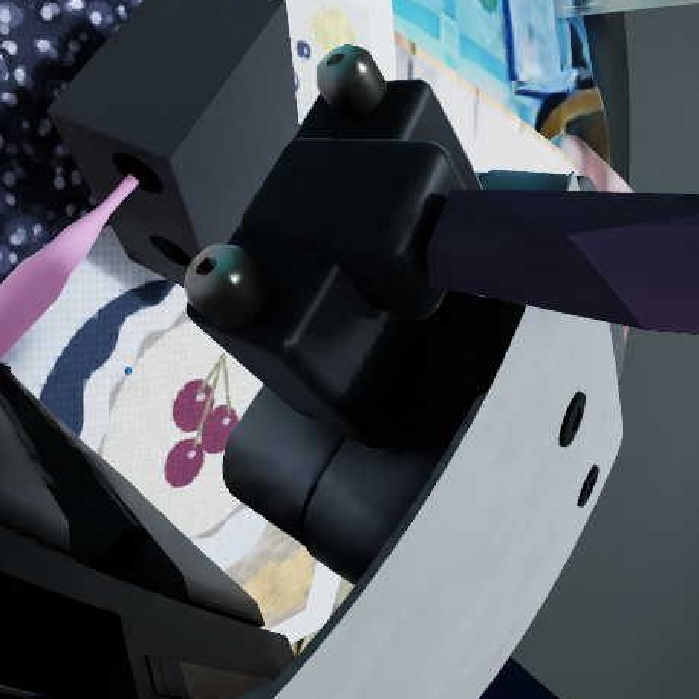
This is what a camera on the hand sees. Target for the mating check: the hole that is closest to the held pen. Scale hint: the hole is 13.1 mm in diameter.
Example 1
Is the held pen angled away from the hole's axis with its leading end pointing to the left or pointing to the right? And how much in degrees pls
Right, 6 deg
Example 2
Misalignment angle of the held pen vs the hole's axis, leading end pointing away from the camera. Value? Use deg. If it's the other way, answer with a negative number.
-19
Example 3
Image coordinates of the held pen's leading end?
(134, 178)
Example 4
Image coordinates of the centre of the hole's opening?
(137, 173)
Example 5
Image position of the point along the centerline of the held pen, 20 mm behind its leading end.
(70, 247)
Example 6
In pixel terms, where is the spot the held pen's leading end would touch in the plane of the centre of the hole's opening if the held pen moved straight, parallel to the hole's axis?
(137, 173)
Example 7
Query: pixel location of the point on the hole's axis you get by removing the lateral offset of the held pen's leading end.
(134, 177)
